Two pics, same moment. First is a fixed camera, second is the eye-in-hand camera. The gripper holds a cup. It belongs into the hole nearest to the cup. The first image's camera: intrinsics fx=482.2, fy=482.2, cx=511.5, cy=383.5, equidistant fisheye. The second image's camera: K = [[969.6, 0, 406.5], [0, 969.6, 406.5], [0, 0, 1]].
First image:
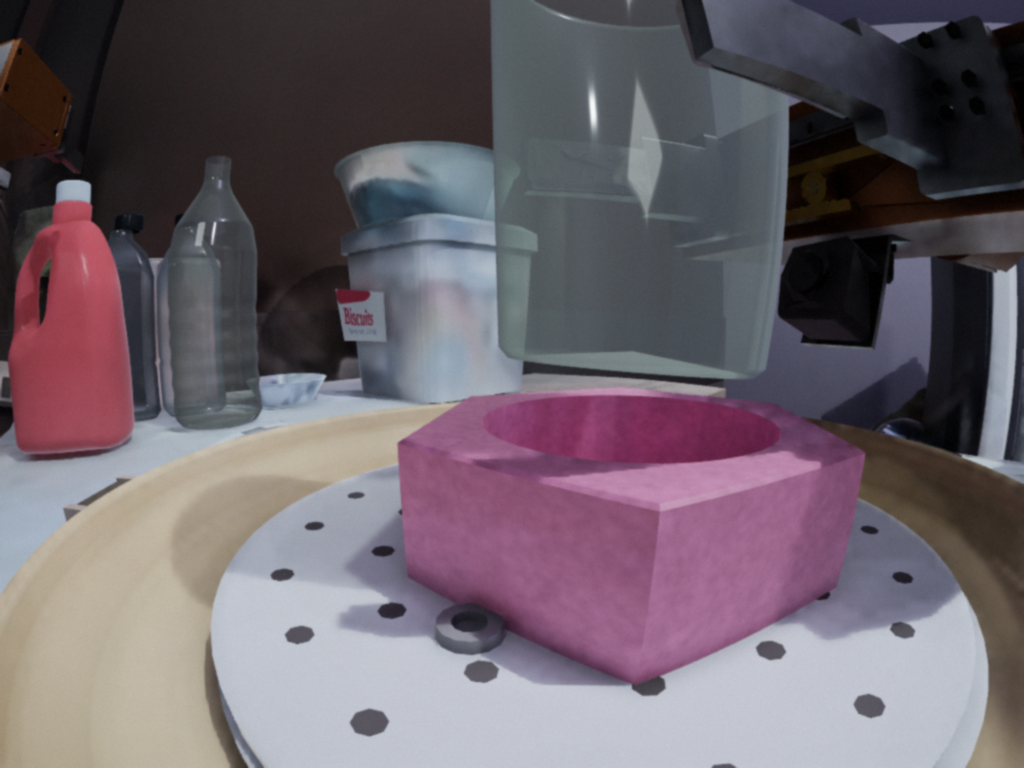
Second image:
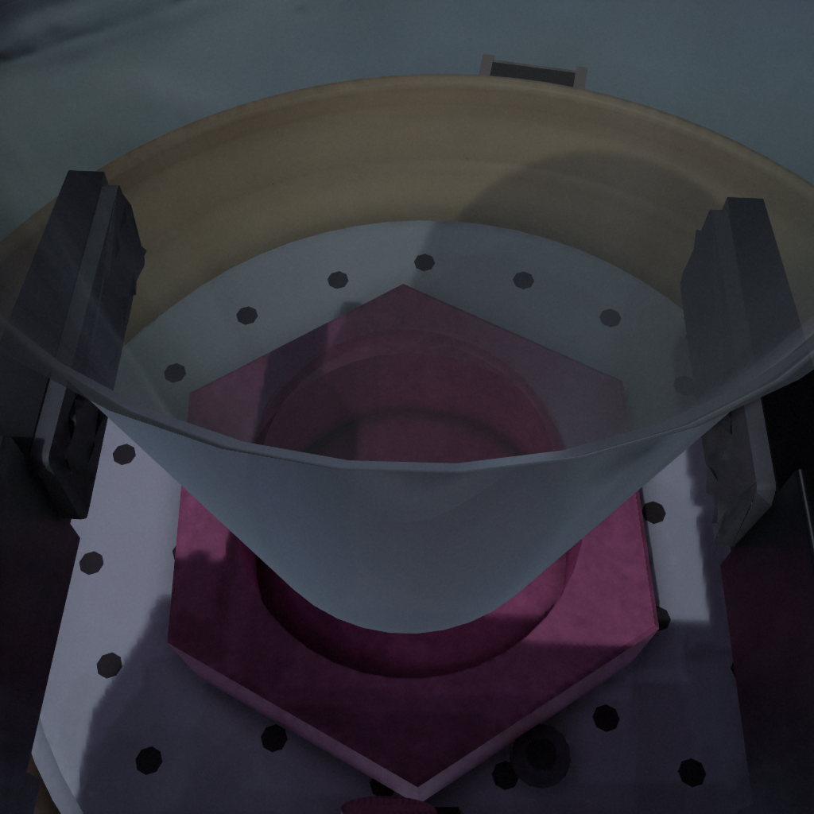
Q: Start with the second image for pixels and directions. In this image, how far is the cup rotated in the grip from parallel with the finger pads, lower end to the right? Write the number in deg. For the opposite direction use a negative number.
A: 1
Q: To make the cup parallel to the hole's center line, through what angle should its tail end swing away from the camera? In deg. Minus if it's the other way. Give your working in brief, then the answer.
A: Lower end at (408, 474)
50 mm back along its center line: (409, 341)
If it were straight, that would be at (404, 316)
The difference has a component of 24.4 px nearer to the camera
At about 6.64 px/mm, that's 24.4 / 6.64 = 3.7 mm
Its tail end leans asin(3.7 / 50) = 4° that way, so its lower end points further from the camera
Answer: 4
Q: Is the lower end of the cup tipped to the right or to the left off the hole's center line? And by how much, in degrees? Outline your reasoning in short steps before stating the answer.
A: Lower end at (408, 474)
50 mm back along its center line: (409, 341)
If it were straight, that would be at (404, 316)
The difference has a component of 4.5 px to the right
At about 7.83 px/mm, that's 4.5 / 7.83 = 0.6 mm
Its tail end leans asin(0.6 / 50) = 1° that way, so its lower end points to the left
Answer: Left, 1°
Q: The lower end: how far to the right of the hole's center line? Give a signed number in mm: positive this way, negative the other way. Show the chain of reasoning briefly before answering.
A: Lower end at (408, 474), hole at (409, 502)
Gap along the axis ≈ 11.4 mm
Pushed straight in, it lands at (409, 499)
Its miss has a component of 0.5 px to the left
Scale that way ≈ 5.42 px/mm
Offset = 0.5 / 5.42 = 0.1 mm
Answer: -0.1
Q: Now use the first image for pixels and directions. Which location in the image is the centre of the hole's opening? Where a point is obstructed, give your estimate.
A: (631, 419)
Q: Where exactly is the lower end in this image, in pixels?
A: (631, 366)
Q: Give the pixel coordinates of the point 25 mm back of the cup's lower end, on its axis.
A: (638, 248)
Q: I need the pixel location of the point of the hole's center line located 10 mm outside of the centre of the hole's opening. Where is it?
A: (633, 372)
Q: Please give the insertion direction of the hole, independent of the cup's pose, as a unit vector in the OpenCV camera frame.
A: [0.00, 0.99, 0.14]
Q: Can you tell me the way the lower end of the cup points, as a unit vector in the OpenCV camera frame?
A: [-0.06, 0.99, 0.10]
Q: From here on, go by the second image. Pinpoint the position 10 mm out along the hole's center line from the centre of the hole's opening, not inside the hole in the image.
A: (409, 480)
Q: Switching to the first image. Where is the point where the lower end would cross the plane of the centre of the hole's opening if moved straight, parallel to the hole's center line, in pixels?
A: (629, 419)
